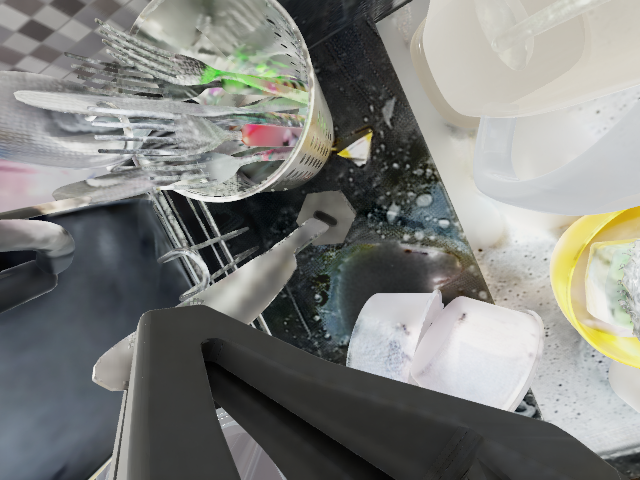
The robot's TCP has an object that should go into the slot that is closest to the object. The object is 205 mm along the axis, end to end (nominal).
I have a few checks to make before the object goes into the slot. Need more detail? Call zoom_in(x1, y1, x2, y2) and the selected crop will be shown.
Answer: zoom_in(270, 180, 370, 280)
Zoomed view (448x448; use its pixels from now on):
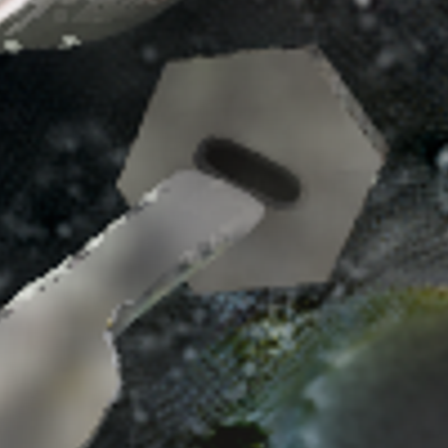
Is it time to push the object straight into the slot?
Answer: Yes. It's lined up and straight, so push it straight in.
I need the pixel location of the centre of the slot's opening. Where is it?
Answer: [247, 173]
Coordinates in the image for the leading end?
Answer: [226, 189]
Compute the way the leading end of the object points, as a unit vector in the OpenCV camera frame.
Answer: [0.16, -0.20, 0.97]
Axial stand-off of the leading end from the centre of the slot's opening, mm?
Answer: Hard to tell from nearly end-on: roughly 13 to 40 mm. A look from the side would settle it.
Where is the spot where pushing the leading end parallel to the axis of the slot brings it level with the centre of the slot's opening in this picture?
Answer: [240, 178]
